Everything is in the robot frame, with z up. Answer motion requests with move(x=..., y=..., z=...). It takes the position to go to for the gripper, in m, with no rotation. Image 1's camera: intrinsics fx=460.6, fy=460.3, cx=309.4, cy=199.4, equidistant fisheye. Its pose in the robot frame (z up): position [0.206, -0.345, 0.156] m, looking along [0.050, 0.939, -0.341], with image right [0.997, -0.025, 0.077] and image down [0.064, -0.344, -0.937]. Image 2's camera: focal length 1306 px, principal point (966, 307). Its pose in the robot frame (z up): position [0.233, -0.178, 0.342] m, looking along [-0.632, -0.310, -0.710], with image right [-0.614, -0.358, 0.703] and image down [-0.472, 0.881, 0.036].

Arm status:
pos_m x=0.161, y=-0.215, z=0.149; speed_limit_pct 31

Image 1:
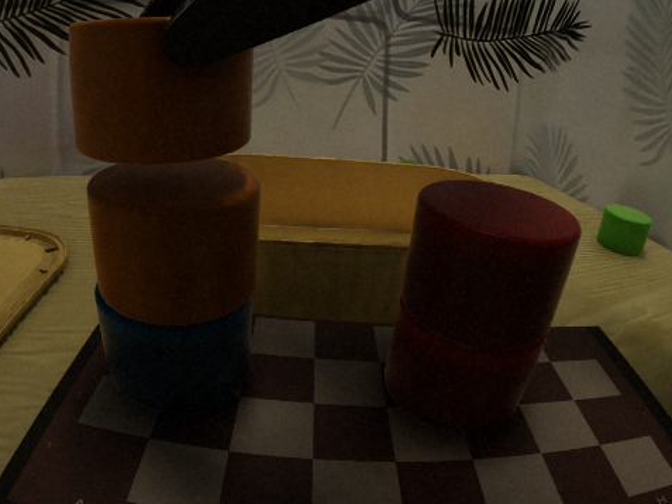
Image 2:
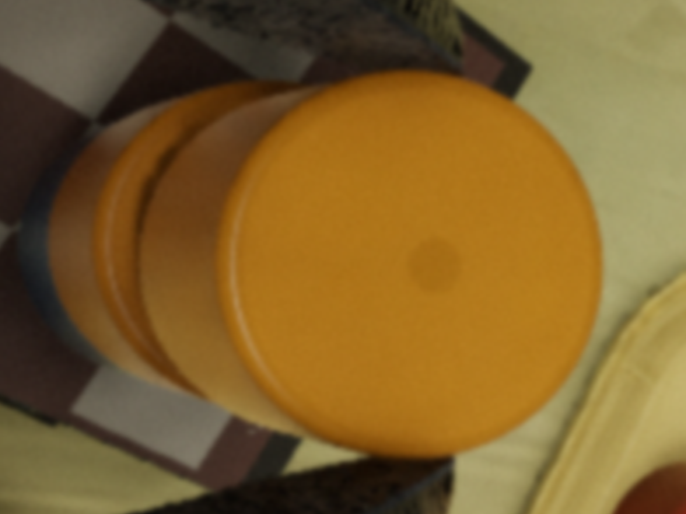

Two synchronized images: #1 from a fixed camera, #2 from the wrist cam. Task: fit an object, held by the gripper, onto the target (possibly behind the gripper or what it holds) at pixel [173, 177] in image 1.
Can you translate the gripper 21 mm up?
move(x=0.161, y=-0.215, z=0.170)
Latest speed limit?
31%
